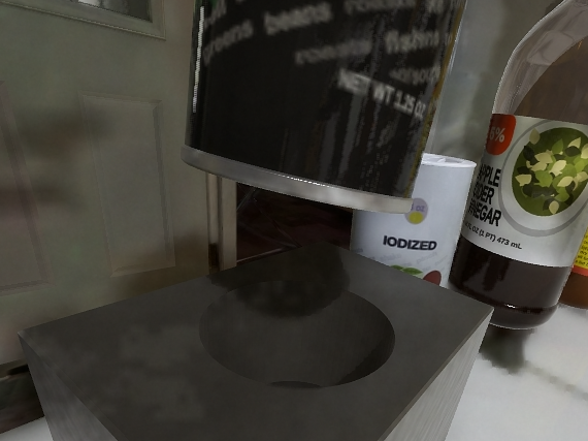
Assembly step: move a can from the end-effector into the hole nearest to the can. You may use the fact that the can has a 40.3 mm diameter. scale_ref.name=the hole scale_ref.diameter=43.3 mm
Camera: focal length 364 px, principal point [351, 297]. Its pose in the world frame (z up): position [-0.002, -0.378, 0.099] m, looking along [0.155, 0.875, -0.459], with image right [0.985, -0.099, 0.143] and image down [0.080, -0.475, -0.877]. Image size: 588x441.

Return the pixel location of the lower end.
[302, 185]
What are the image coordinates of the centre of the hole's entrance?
[301, 322]
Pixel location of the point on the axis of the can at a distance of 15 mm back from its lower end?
[318, 94]
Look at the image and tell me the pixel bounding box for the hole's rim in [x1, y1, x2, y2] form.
[198, 280, 395, 388]
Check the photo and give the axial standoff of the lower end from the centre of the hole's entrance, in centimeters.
3.1
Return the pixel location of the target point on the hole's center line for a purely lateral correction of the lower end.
[314, 184]
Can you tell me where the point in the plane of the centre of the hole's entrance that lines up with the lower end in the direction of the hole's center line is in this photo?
[290, 327]
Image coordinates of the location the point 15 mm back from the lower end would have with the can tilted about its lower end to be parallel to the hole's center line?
[309, 91]
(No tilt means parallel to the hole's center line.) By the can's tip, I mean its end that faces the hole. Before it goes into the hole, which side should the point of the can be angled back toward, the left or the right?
It should be angled back toward the right.
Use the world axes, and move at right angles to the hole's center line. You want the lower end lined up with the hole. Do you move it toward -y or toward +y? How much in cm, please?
0.2 cm +y
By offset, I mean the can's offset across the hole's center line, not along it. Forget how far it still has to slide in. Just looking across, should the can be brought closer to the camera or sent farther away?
farther away
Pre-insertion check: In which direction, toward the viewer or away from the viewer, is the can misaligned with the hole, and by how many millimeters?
Toward the viewer, 2 mm
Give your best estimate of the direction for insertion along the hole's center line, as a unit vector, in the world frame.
[0.00, 0.00, -1.00]
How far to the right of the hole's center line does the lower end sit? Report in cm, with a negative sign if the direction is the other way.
-0.2
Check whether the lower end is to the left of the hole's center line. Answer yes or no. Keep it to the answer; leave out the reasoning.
yes
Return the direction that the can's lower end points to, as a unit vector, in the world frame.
[-0.10, -0.12, -0.99]
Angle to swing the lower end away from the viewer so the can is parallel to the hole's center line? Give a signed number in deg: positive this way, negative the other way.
7
